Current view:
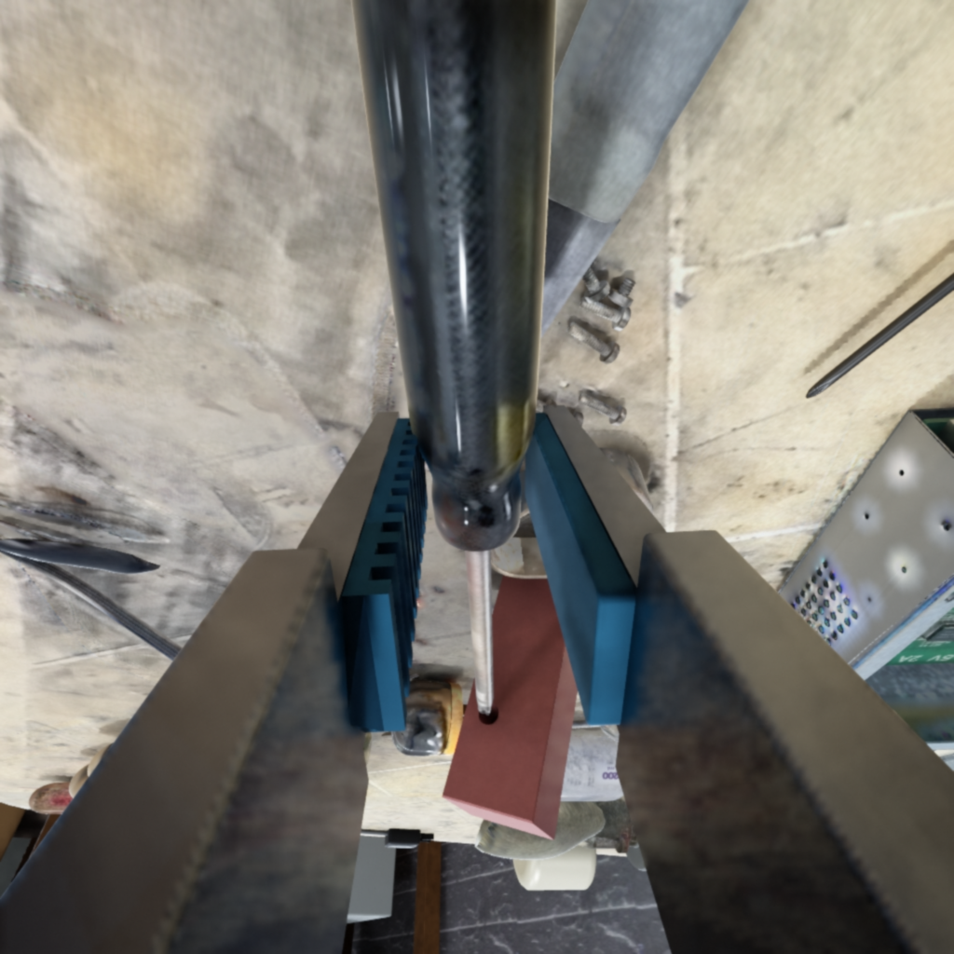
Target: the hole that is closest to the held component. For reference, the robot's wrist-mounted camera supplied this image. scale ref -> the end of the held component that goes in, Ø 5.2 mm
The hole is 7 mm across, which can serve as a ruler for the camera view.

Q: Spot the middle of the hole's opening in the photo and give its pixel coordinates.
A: (488, 713)
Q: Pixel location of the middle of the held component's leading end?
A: (485, 712)
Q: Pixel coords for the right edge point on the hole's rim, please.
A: (499, 712)
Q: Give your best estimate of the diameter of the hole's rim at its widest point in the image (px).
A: 23
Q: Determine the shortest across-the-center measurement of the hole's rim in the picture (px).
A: 20
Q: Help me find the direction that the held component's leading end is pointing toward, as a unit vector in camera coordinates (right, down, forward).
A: [0.03, 0.69, 0.72]
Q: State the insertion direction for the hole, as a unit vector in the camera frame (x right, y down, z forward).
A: [0.32, 0.65, 0.69]
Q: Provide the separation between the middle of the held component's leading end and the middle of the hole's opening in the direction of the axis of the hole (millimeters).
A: 2.3
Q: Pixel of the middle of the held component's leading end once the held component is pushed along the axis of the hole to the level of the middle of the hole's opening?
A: (487, 714)
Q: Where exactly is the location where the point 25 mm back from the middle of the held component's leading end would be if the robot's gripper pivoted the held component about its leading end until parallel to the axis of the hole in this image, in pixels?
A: (459, 683)
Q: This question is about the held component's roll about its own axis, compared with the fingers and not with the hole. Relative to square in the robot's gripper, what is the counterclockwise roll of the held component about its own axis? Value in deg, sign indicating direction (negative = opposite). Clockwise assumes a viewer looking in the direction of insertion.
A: -18
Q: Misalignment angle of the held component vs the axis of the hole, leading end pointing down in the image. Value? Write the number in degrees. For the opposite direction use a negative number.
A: 1
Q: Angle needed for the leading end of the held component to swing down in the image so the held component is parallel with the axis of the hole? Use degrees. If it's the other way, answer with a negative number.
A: -1
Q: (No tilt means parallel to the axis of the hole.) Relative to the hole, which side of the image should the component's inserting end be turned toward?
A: Right
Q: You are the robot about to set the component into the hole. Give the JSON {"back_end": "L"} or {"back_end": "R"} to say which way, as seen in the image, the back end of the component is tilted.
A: {"back_end": "R"}
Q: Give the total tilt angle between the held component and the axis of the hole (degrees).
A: 17
